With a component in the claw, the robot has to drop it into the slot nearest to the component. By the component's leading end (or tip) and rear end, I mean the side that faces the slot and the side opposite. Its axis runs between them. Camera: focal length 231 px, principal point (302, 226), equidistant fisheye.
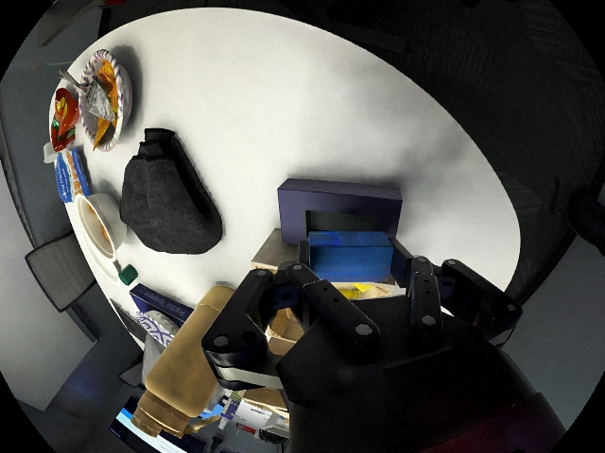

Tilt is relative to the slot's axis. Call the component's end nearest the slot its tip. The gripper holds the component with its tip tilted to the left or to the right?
The tip is tilted to the left.
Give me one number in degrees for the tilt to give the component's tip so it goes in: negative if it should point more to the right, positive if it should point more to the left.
-11°
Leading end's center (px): (346, 248)
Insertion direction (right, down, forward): [0.28, -0.51, 0.81]
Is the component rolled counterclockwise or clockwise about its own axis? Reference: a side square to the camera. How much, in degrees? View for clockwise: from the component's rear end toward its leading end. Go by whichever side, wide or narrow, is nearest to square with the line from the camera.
Clockwise, 17 deg
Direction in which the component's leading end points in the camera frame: [0.06, -0.34, 0.94]
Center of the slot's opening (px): (338, 228)
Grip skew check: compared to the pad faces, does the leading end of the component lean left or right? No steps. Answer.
Right
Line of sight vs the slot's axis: 32 deg
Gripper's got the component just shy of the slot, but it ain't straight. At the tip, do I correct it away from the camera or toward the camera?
Toward
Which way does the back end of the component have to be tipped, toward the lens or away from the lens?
Away from the lens
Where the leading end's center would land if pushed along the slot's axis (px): (350, 230)
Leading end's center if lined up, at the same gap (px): (333, 245)
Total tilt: 18 deg
